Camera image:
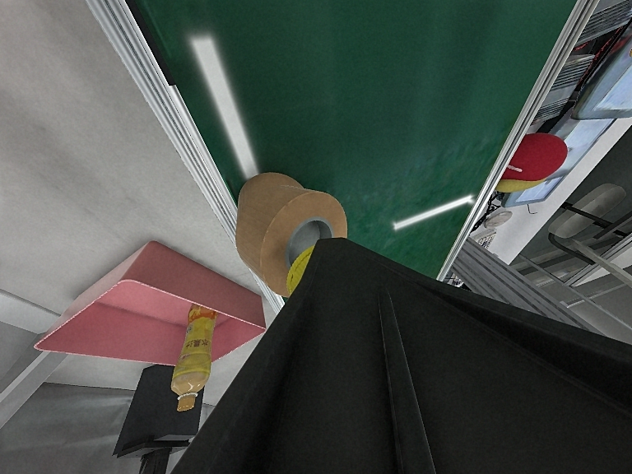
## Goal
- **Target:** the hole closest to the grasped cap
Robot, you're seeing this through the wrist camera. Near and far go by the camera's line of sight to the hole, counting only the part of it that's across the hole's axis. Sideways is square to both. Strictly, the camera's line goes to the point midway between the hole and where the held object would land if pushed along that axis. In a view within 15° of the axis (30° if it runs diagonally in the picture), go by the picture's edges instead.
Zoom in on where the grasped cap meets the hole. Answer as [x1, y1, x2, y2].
[140, 150, 340, 350]
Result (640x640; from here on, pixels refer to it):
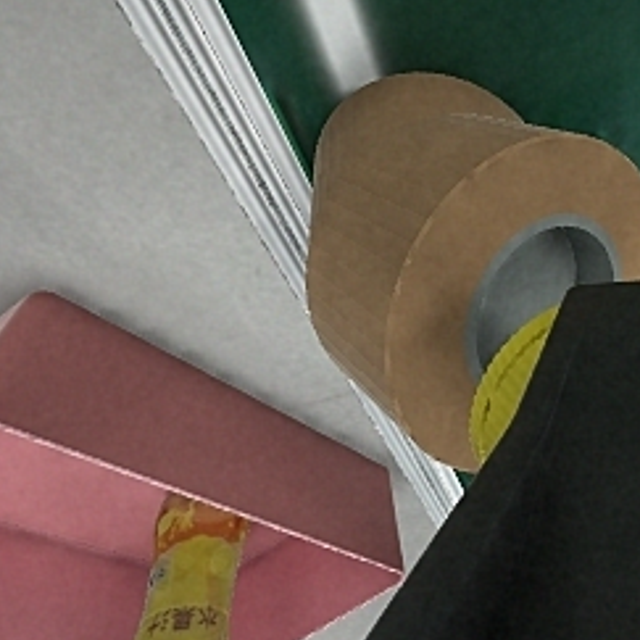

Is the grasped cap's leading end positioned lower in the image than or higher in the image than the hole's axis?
lower

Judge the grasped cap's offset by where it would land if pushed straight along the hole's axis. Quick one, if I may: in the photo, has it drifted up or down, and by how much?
Down, 10 mm

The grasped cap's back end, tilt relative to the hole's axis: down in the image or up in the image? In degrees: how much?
down, 7°

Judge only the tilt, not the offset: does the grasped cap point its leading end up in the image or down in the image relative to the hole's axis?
up

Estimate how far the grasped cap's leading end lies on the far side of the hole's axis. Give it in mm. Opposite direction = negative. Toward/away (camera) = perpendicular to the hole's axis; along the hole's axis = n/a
-11

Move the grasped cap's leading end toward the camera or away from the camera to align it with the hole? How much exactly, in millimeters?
away, 11 mm

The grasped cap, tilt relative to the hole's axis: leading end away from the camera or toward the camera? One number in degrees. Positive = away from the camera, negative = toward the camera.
3

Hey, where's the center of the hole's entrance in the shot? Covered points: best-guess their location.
(551, 313)

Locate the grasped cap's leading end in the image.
(564, 394)

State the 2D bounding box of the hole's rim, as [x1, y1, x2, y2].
[475, 226, 614, 396]

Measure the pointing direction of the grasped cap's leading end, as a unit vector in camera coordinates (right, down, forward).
[-0.56, -0.37, 0.74]

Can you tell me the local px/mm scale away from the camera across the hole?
3.6

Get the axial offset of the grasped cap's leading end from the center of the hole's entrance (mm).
21 mm

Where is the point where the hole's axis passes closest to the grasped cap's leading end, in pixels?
(633, 356)

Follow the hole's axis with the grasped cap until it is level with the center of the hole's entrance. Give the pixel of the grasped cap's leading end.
(485, 342)

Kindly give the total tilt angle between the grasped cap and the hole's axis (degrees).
8°
